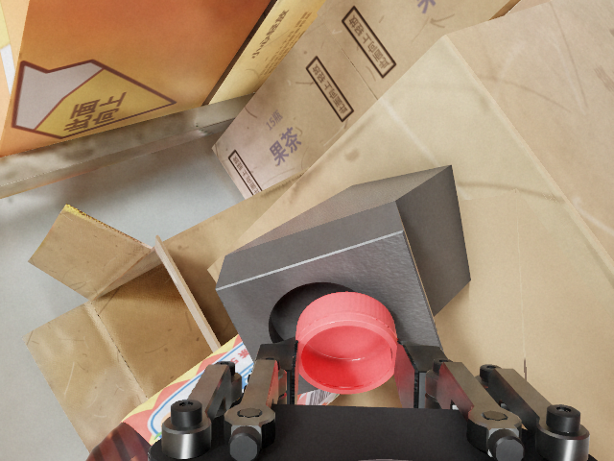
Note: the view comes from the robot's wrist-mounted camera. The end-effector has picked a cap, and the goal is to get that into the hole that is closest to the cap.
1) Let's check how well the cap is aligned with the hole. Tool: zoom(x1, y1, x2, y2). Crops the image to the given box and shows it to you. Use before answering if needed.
zoom(220, 181, 500, 461)
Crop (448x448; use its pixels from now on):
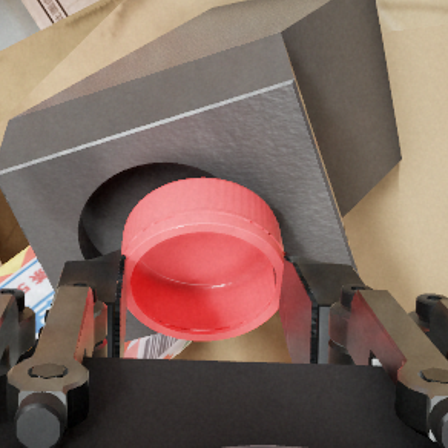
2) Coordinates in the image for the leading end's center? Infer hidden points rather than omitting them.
[201, 232]
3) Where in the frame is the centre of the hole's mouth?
[163, 235]
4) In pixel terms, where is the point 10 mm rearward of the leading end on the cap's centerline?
[202, 261]
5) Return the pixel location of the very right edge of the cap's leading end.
[277, 231]
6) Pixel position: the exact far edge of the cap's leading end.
[202, 286]
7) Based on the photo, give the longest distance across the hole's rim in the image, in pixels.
172
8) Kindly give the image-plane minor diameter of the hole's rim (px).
139
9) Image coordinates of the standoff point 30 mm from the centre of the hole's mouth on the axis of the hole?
[164, 315]
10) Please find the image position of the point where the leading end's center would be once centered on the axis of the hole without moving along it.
[163, 244]
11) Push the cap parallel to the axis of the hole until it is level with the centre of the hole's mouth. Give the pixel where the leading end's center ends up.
[200, 224]
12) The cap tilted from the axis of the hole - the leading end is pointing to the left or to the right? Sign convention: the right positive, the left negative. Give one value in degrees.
1
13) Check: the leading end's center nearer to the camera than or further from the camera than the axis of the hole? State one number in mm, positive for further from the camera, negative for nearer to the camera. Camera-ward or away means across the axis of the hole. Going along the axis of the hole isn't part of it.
-3.2
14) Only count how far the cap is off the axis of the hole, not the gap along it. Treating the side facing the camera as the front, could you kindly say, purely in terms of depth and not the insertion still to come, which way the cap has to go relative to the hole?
Toward the back
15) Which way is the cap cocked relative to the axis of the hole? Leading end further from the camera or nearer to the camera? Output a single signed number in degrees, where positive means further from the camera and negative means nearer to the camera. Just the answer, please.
-7
